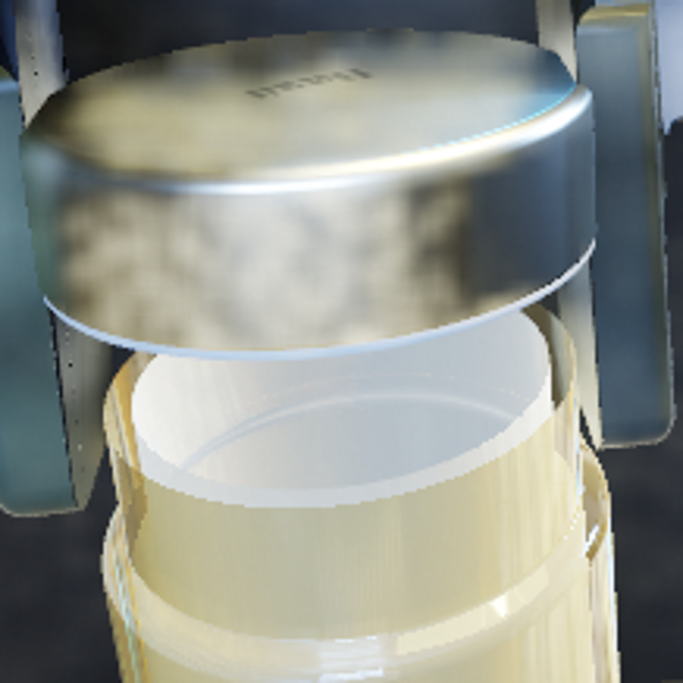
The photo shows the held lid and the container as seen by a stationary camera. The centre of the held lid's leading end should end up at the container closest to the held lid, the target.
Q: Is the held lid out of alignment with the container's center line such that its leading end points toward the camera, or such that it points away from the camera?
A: toward
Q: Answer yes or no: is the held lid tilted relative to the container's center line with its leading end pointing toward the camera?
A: yes
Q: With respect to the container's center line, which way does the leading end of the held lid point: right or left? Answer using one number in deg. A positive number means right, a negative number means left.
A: -1.7
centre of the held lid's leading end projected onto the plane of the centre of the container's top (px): (352, 490)
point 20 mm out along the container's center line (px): (331, 276)
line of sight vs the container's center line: 56.9°
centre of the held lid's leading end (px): (323, 243)
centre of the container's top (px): (355, 487)
